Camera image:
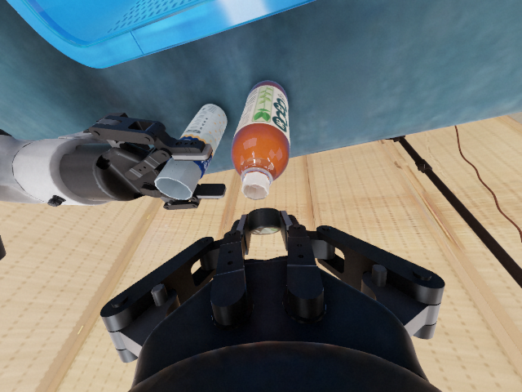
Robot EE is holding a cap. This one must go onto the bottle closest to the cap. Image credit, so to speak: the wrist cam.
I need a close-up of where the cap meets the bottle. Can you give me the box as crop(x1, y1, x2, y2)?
crop(200, 160, 300, 260)
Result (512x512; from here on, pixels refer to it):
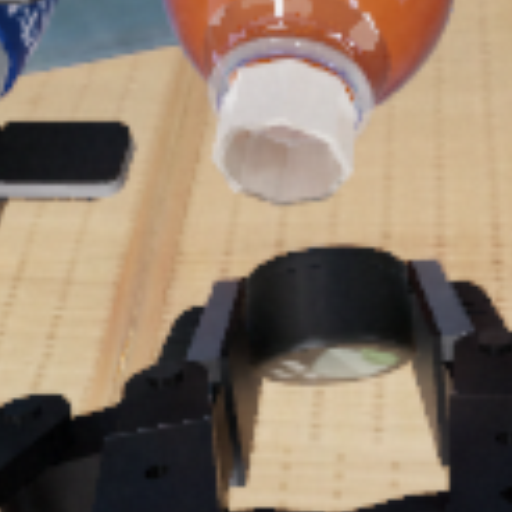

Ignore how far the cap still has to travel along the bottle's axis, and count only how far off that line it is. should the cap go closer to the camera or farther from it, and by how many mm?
closer to the camera, 17.7 mm

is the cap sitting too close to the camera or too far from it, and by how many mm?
too far from the camera, 17.7 mm

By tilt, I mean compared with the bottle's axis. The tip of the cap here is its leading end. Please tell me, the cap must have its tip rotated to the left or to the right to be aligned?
To the right.

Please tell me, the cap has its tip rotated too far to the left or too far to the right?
Too far to the left.

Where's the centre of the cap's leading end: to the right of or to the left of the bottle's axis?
right

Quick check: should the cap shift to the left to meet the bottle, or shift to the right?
It should shift to the left.

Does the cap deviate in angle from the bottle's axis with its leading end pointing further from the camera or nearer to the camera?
nearer

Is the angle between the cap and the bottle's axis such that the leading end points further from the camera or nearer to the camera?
nearer
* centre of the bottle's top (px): (282, 166)
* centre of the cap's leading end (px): (325, 276)
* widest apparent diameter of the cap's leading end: 163 px
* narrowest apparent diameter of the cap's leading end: 59 px
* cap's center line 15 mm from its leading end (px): (333, 355)
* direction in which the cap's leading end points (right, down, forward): [-0.09, -0.88, 0.46]
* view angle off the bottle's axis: 52°
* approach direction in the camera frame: [0.09, -0.80, 0.60]
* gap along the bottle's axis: 11.2 mm
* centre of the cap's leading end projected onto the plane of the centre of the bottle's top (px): (329, 227)
